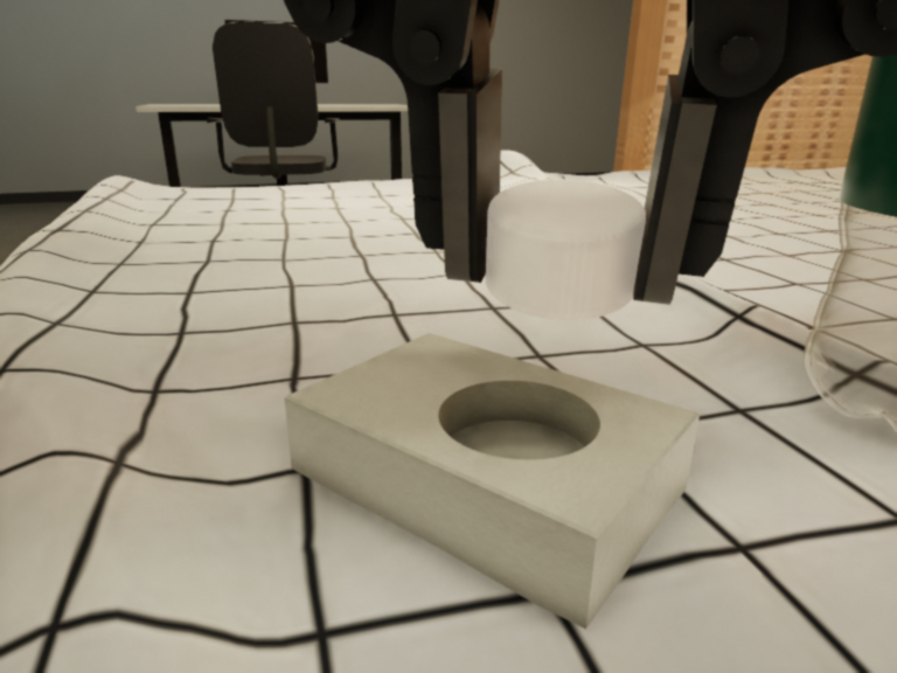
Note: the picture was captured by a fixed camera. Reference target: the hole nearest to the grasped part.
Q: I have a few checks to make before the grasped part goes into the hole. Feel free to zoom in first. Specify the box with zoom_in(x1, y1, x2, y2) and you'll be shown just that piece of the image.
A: zoom_in(280, 160, 740, 620)
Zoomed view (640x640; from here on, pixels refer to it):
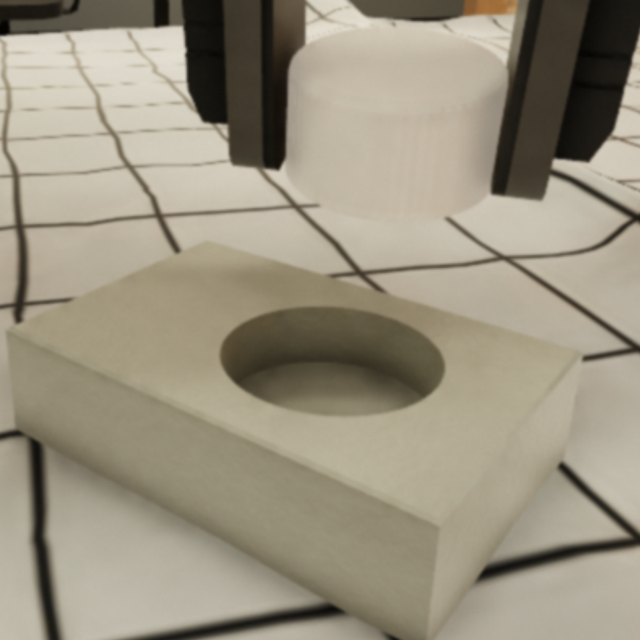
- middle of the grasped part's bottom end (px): [388, 167]
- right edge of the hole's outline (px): [444, 364]

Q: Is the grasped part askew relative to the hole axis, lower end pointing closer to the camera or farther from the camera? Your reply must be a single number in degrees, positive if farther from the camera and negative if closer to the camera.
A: +12

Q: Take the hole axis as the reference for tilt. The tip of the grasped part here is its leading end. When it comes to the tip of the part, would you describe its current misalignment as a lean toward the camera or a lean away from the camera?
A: Away

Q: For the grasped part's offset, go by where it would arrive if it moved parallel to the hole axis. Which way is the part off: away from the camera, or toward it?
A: away

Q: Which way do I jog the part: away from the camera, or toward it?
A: toward
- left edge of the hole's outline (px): [221, 345]
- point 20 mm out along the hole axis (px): [338, 225]
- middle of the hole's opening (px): [331, 354]
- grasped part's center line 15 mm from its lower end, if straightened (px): [395, 68]
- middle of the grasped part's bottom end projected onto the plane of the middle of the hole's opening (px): [377, 307]
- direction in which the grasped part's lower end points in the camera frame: [0.02, 0.83, 0.56]

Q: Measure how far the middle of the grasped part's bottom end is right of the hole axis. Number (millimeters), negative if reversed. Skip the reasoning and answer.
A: +6.5

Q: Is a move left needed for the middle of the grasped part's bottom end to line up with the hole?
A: yes
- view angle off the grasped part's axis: 62°
